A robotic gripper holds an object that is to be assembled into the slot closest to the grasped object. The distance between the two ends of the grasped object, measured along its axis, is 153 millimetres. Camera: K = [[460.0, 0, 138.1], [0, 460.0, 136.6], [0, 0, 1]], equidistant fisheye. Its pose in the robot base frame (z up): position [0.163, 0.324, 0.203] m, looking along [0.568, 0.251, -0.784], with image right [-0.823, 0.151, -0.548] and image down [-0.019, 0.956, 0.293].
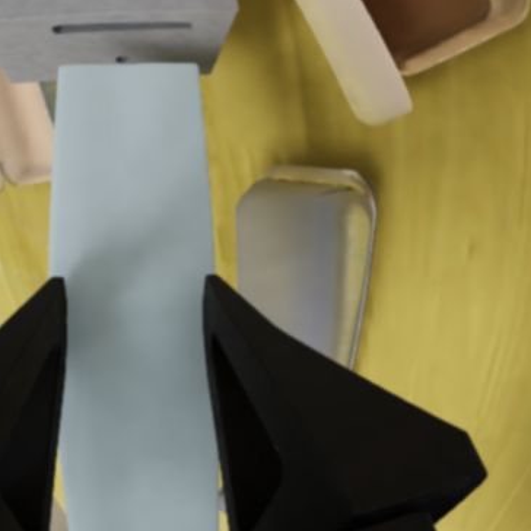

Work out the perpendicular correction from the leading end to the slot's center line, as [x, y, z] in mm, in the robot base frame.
[1.2, -0.2, 0.9]
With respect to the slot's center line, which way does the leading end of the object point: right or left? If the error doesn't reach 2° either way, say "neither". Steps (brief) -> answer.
Leading end at (129, 64)
50 mm back along its center line: (134, 234)
If it were straight, that would be at (138, 235)
The difference has a component of 3.9 px left
At about 3.75 px/mm, that's 3.9 / 3.75 = 1.0 mm
Its rear end leans asin(1.0 / 50) = 1° that way, so its leading end points right
So: neither
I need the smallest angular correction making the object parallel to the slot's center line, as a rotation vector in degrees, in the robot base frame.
[-5, 0, -2]
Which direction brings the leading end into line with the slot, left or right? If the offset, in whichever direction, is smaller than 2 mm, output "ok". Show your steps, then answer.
Leading end at (129, 64), slot at (122, 26)
Gap along the axis ≈ 13.3 mm
Pushed straight in, it lands at (127, 26)
Its miss has a component of 4.9 px right
Scale that way ≈ 3.24 px/mm
Offset = 4.9 / 3.24 = 1.5 mm
So: ok
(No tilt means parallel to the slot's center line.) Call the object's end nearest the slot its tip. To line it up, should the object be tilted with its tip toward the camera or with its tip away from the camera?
Tilt it 5° with its tip toward the camera.
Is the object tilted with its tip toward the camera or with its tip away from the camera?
It's tilted 5° with its tip away from the camera.
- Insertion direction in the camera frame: [-0.05, -0.97, 0.26]
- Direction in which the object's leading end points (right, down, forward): [-0.03, -0.94, 0.35]
